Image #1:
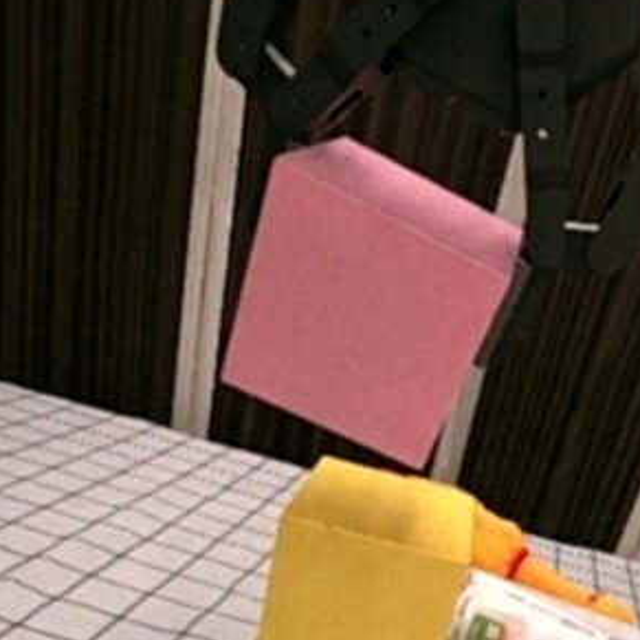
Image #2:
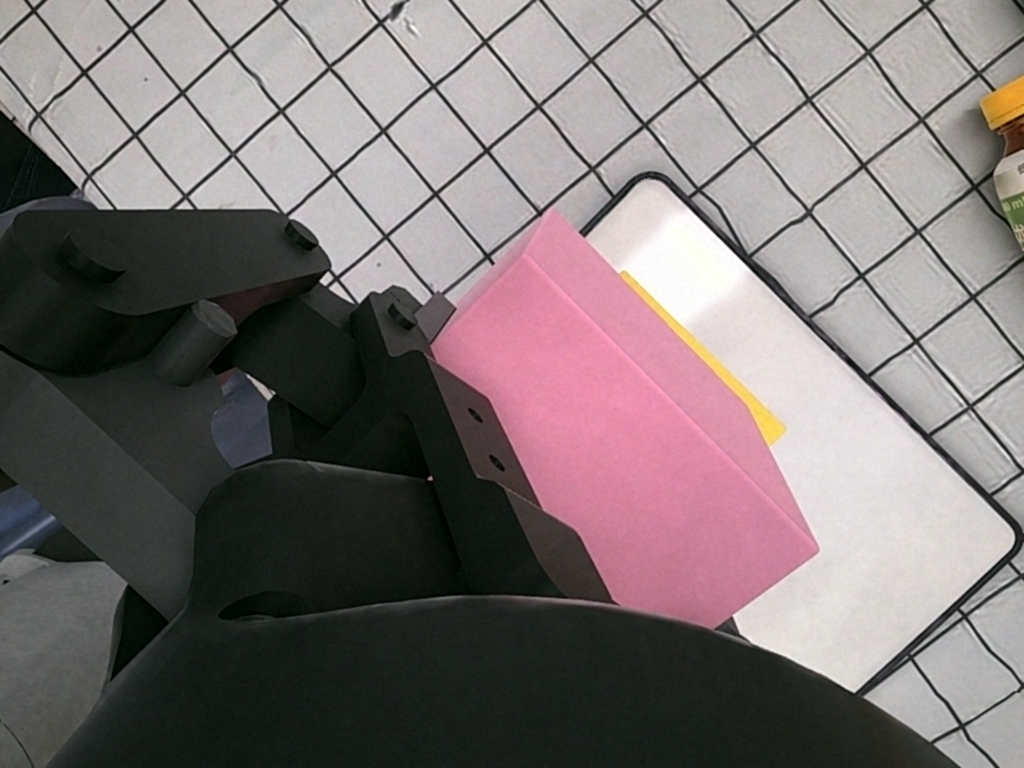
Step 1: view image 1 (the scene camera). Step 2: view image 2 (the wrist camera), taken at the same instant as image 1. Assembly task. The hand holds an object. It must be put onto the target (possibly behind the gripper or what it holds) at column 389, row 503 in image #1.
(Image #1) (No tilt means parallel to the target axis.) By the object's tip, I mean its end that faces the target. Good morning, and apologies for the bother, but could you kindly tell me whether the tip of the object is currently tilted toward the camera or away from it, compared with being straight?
Away
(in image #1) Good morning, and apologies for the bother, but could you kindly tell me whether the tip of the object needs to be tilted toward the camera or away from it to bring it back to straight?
Toward
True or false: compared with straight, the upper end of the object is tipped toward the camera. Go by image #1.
True
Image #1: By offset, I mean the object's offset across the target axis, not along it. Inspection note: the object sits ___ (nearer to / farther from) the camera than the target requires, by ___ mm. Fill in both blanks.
Nearer to, 4.3 mm
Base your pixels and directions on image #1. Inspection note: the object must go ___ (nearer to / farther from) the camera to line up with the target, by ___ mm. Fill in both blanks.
Farther from, 4.3 mm
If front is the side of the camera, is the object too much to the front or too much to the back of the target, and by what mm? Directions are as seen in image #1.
Too much to the front, 4.3 mm.
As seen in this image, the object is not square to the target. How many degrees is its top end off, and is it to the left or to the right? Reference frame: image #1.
8 degrees, to the right
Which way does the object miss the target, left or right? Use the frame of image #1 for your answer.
left
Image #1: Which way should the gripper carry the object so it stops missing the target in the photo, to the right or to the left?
It should carry it to the right.
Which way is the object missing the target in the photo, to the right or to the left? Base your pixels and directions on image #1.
It's missing it to the left.
